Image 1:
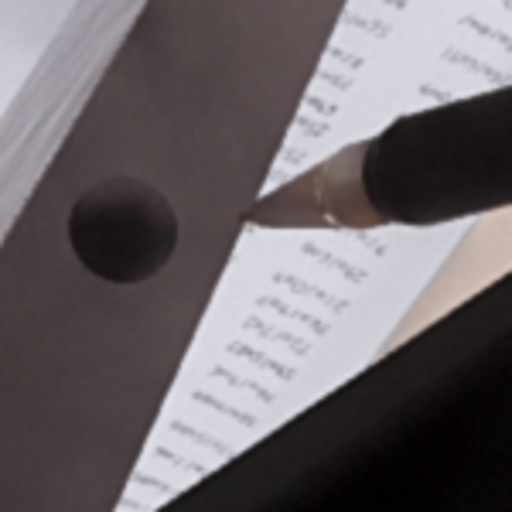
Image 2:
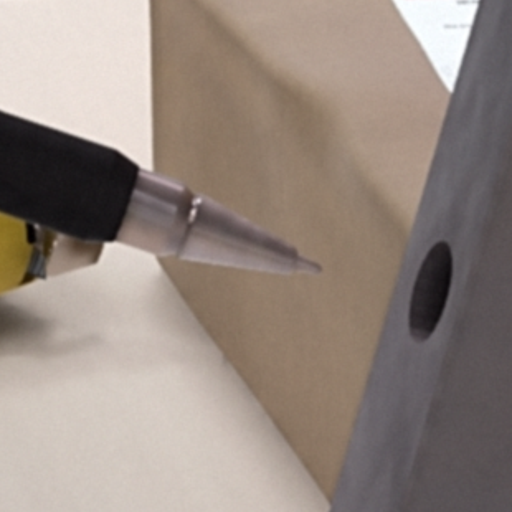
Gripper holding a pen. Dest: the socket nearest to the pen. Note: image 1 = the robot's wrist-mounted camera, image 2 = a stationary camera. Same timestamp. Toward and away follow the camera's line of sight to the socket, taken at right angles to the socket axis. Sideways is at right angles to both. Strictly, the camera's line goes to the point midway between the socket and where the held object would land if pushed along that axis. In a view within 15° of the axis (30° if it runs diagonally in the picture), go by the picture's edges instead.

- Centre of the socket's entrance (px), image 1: (124, 228)
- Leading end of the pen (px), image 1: (241, 218)
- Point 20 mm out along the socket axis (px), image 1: (223, 156)
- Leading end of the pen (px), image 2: (321, 270)
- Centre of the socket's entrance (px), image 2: (430, 292)
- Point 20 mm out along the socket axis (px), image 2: (257, 246)
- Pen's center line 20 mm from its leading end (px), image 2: (145, 210)
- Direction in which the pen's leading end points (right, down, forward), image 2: [0.94, 0.32, 0.15]
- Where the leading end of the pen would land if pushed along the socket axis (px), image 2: (405, 292)
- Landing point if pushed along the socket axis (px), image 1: (192, 251)

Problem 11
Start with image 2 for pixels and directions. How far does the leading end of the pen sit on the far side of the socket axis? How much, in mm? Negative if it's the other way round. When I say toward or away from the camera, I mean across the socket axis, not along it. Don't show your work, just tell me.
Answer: 7.6

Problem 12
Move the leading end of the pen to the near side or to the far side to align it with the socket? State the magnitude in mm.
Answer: Near side, 7.6 mm

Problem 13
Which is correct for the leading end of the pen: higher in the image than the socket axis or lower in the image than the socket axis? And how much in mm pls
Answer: Lower, 0.8 mm

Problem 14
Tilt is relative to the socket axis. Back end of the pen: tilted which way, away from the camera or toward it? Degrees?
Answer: Away from the camera, 12°

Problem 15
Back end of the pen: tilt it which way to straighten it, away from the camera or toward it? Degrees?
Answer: Toward the camera, 12°

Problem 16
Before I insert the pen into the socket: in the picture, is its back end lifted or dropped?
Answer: Lifted

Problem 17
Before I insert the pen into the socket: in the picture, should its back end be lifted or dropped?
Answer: Dropped

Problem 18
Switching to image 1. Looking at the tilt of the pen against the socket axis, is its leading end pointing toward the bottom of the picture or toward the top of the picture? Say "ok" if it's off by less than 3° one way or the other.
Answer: Up

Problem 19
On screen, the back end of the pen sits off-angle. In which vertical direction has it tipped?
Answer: Down

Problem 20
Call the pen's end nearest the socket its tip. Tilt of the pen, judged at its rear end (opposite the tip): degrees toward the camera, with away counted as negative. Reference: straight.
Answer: -3°

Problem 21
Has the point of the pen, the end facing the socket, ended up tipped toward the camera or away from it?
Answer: Toward the camera
